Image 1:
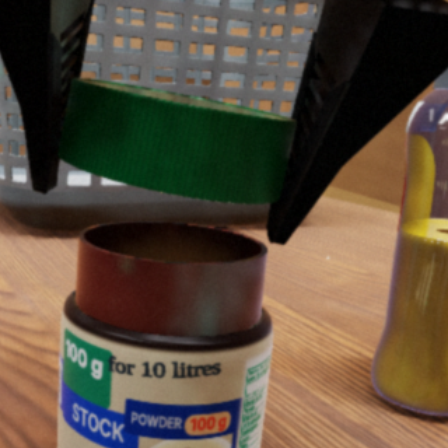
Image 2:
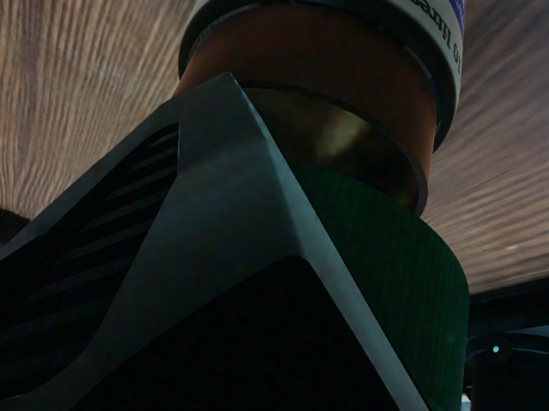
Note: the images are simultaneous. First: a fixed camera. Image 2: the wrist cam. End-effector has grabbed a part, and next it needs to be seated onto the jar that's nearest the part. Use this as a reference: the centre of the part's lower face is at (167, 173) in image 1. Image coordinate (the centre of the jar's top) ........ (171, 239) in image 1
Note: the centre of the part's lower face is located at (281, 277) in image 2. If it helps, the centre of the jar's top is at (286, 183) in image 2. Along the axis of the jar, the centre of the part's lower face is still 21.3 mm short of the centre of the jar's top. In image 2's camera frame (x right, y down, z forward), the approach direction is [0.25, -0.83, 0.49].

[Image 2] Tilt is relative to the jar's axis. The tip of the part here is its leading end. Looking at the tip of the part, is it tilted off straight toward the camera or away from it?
Away
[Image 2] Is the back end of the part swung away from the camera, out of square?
No
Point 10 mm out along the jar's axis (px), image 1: (174, 208)
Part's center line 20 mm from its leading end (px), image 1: (181, 108)
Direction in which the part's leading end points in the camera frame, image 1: [-0.18, 0.96, 0.23]
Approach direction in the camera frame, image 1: [-0.05, 0.98, 0.18]
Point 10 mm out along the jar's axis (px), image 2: (275, 222)
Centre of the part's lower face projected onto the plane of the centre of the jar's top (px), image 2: (305, 188)
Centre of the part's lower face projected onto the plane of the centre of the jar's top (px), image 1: (162, 241)
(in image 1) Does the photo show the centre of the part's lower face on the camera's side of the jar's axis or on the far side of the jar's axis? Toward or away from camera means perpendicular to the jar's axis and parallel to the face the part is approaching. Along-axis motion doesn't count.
Camera's side
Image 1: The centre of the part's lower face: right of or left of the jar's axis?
Left
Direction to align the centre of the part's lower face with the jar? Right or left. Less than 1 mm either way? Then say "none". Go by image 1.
Right
